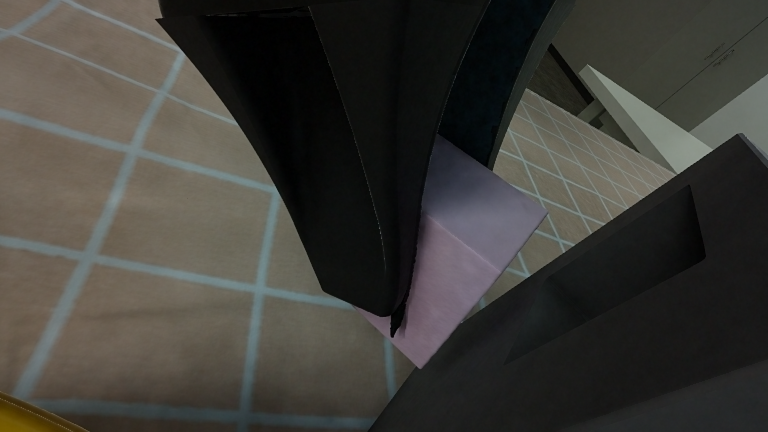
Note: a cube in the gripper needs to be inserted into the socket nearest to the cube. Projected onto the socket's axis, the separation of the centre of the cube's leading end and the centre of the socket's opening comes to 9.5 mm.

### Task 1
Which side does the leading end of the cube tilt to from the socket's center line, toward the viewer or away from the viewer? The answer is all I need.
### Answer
toward
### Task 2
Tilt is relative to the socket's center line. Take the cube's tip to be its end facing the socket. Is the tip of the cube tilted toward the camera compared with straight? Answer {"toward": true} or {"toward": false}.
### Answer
{"toward": true}
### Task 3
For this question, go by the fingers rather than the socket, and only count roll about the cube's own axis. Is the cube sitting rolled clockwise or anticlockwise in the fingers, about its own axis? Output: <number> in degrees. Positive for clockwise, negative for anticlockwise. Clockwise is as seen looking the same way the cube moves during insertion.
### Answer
-1
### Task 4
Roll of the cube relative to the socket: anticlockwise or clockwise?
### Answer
clockwise
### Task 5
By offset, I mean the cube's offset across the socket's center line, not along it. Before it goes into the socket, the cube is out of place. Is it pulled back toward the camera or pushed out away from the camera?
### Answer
Pushed out
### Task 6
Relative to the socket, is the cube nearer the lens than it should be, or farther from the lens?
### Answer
Farther
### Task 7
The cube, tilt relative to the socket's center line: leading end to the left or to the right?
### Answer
right
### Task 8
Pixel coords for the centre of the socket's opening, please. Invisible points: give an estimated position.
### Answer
[598, 272]
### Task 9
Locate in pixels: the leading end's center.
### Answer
[487, 290]
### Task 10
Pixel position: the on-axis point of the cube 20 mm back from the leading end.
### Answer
[426, 240]
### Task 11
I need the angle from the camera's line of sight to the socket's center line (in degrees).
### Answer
74°
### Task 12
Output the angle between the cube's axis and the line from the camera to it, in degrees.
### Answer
88°
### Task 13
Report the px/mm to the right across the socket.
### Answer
5.1
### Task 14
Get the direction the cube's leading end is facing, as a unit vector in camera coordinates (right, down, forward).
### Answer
[0.73, 0.62, -0.28]
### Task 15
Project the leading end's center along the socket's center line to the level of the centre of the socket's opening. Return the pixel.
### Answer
[514, 319]
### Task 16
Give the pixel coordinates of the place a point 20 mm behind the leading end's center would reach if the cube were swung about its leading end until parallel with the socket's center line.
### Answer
[432, 232]
